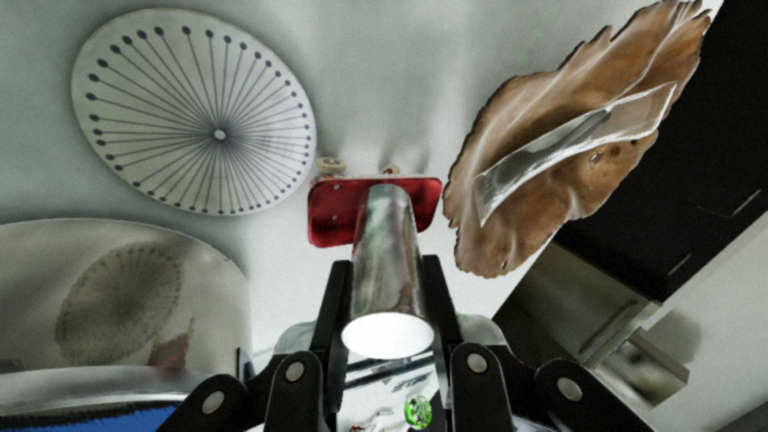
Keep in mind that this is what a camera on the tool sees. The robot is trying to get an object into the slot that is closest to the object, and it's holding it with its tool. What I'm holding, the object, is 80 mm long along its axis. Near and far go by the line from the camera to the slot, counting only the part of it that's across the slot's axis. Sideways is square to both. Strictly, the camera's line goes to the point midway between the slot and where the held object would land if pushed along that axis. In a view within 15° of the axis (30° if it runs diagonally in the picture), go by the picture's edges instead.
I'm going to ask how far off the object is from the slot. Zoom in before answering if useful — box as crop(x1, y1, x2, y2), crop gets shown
crop(200, 22, 610, 432)
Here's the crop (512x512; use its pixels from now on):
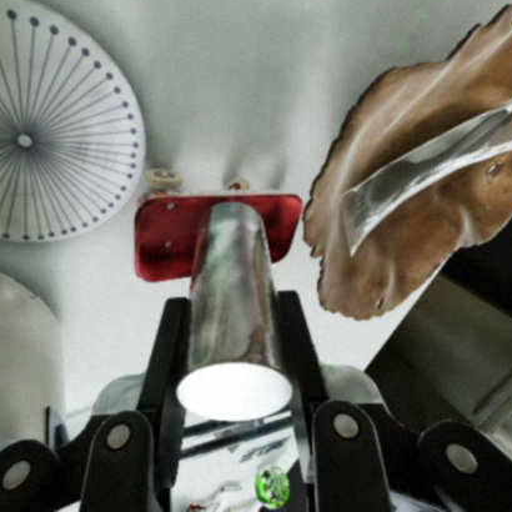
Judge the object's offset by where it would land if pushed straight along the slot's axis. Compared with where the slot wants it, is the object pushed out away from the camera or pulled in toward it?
Pulled in
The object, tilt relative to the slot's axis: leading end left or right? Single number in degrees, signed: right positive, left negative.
22
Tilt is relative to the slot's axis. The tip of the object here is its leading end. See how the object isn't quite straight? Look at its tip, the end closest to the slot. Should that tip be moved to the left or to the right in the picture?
Left
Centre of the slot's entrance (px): x=227, y=237
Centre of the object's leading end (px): x=231, y=230
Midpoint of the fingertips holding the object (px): x=233, y=311
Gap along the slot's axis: 11 mm
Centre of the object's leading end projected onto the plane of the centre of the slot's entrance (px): x=221, y=219
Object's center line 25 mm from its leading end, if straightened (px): x=257, y=257
